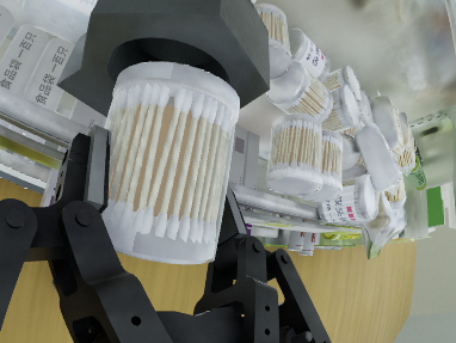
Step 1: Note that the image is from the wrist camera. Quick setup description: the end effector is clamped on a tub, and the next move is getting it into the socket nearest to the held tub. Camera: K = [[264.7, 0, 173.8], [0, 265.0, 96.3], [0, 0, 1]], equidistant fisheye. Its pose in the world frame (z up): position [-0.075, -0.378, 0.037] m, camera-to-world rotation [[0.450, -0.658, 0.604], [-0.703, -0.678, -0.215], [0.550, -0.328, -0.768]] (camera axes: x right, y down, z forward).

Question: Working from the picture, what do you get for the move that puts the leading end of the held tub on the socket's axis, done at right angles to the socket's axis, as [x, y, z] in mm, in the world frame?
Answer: [-2.4, 6.6, -0.6]
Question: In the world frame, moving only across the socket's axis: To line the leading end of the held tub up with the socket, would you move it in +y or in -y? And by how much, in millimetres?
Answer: 7 mm +y
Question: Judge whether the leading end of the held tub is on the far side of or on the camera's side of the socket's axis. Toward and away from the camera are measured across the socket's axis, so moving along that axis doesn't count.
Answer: Far side
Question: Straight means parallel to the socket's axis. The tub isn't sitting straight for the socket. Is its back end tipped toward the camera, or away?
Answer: Away
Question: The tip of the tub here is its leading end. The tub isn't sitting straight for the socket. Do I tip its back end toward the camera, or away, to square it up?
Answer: Toward
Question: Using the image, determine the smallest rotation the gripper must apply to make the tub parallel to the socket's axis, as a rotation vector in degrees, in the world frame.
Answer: [-1, 4, -2]
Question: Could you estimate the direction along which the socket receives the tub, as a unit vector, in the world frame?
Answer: [0.94, 0.34, 0.00]
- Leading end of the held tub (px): (177, 95)
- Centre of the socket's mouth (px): (166, 81)
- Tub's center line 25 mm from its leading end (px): (166, 145)
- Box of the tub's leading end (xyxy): [117, 60, 239, 120]
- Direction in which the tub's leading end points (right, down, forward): [0.19, -0.88, 0.42]
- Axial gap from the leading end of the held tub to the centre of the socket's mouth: 5 mm
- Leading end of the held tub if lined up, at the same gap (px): (164, 90)
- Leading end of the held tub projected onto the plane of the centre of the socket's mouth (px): (179, 87)
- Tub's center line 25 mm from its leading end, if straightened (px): (167, 144)
